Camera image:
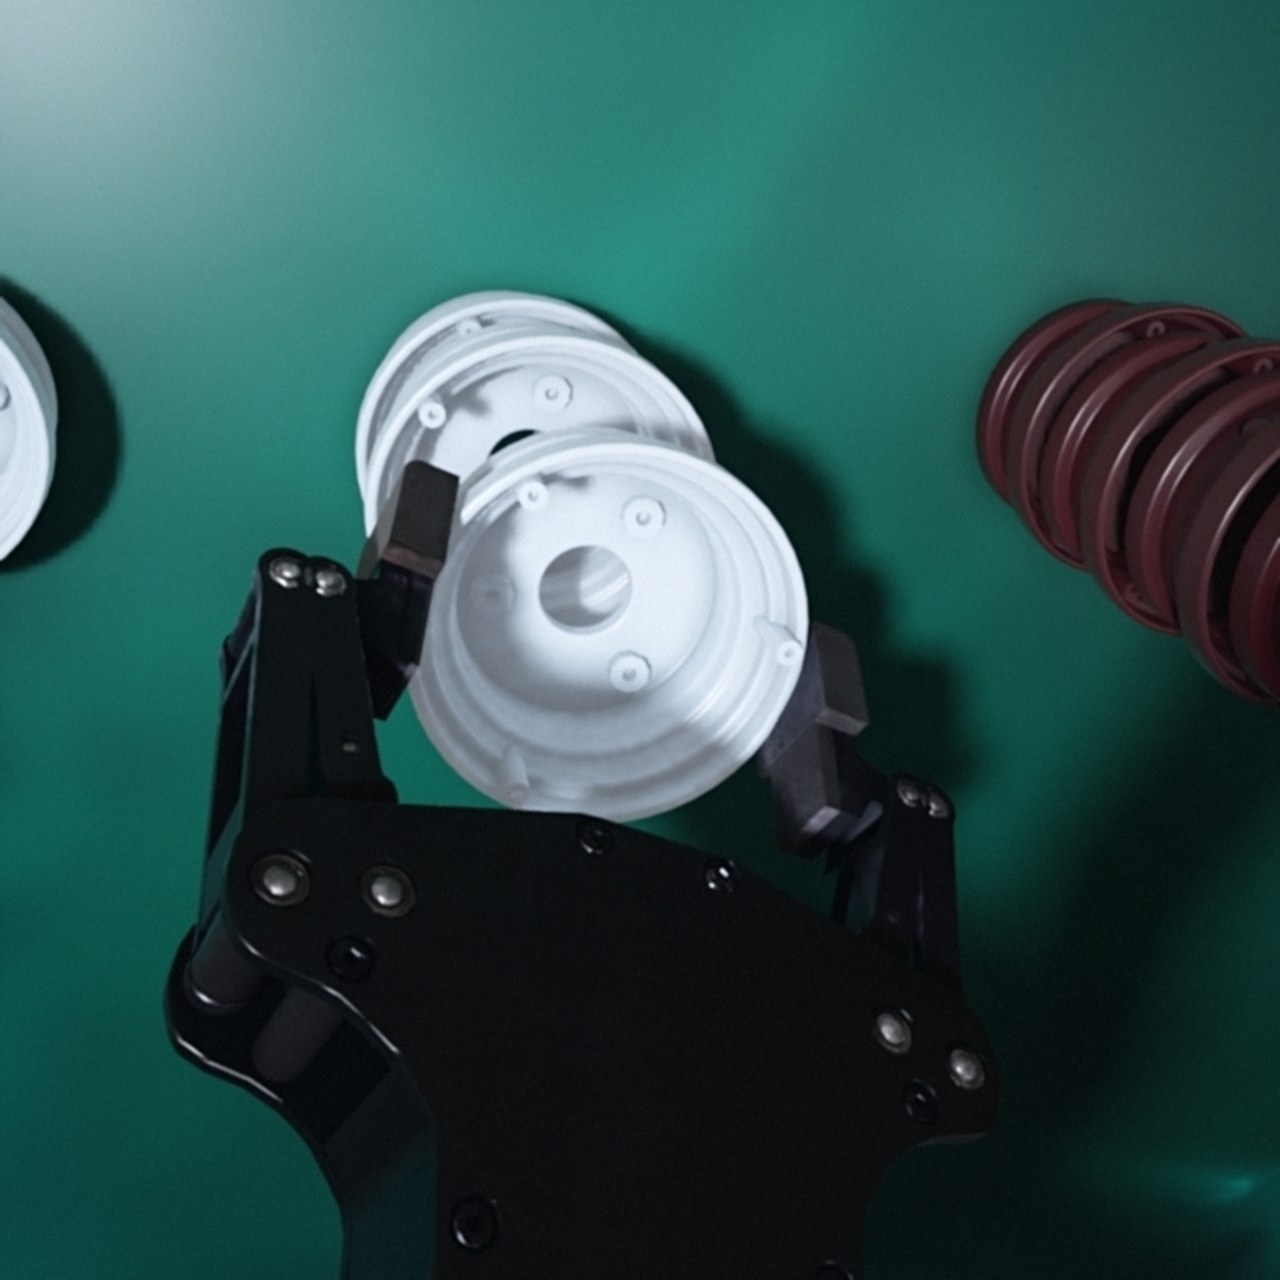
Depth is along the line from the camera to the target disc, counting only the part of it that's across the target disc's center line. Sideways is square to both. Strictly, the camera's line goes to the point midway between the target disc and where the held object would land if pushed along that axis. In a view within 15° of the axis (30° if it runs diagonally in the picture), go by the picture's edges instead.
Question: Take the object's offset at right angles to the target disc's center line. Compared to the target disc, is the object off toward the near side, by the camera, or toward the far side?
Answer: Toward the far side, 10 mm.
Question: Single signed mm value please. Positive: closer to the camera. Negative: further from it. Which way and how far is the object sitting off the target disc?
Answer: -10
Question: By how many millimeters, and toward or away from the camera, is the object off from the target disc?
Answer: 10 mm away from the camera.
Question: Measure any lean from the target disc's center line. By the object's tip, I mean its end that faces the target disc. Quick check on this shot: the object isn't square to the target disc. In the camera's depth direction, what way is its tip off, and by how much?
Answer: Away from the camera, 5°
